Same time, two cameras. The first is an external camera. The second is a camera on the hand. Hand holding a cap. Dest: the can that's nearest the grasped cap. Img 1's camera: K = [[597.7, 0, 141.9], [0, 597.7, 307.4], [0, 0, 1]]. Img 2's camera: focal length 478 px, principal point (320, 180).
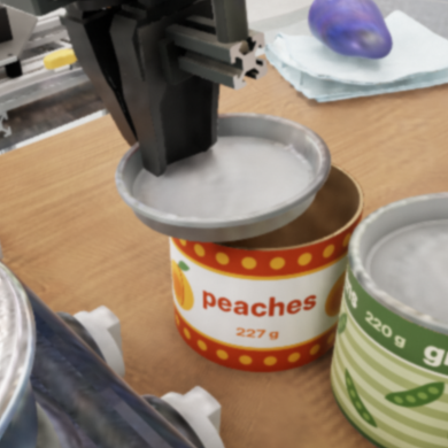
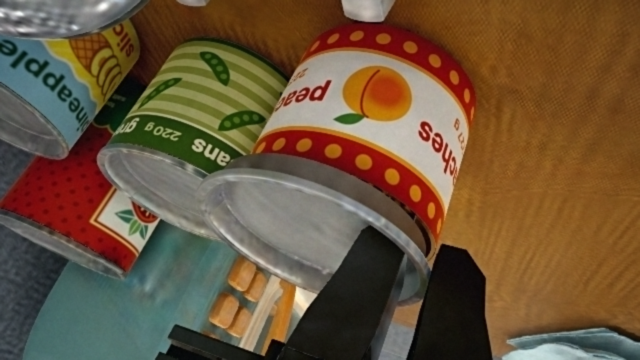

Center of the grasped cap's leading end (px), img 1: (221, 186)
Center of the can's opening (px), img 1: (263, 195)
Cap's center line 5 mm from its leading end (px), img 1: (220, 172)
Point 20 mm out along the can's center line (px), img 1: (265, 140)
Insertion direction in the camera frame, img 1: [0.09, 0.75, 0.65]
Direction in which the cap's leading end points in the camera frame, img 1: [0.15, 0.73, 0.66]
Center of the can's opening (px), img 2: (333, 219)
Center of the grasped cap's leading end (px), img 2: (319, 222)
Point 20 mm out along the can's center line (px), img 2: (309, 276)
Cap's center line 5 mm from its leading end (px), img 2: (313, 237)
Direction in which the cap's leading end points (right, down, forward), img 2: [0.36, -0.79, 0.49]
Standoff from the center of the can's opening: 9 mm
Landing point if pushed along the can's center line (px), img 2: (331, 194)
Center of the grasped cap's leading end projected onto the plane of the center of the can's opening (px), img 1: (221, 210)
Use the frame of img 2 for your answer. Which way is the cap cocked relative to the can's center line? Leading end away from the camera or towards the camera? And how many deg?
3° away
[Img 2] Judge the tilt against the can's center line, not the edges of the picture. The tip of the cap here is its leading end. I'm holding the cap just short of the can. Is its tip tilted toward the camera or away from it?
Away from the camera.
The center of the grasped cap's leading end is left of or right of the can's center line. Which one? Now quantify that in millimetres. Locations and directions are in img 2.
3 mm left
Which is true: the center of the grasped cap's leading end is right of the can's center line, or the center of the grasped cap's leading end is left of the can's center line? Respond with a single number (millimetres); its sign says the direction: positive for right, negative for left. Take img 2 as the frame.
-3
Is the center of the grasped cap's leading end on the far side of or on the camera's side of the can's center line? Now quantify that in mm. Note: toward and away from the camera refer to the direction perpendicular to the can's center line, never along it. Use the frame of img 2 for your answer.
16 mm to the camera's side
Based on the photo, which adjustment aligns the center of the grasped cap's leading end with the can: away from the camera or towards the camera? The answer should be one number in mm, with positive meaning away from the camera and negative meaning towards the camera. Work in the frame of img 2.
+16
